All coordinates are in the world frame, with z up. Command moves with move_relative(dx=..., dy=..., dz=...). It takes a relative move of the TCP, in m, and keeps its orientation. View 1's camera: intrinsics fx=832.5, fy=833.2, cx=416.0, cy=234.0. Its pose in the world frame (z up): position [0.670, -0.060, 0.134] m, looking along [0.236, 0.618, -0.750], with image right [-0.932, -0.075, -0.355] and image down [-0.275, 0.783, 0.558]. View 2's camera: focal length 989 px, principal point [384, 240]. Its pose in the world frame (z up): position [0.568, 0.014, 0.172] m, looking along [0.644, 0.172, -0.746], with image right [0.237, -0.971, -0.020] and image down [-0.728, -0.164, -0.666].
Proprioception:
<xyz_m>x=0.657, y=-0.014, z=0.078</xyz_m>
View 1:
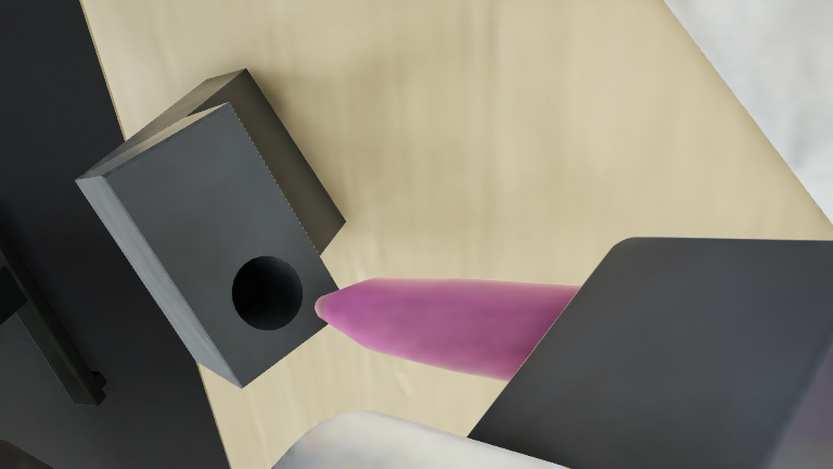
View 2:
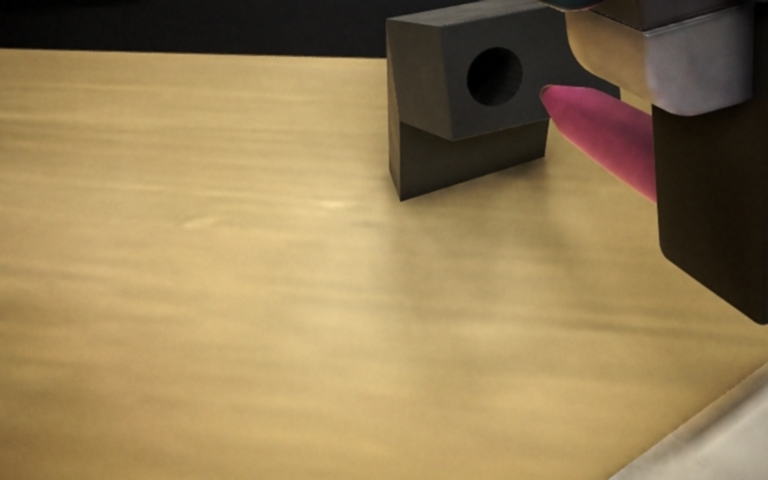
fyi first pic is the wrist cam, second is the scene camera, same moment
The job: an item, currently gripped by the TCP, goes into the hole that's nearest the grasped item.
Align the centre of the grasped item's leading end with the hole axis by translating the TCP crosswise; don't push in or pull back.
move_relative(dx=0.000, dy=0.000, dz=0.000)
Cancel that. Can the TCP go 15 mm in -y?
move_relative(dx=0.000, dy=-0.015, dz=0.000)
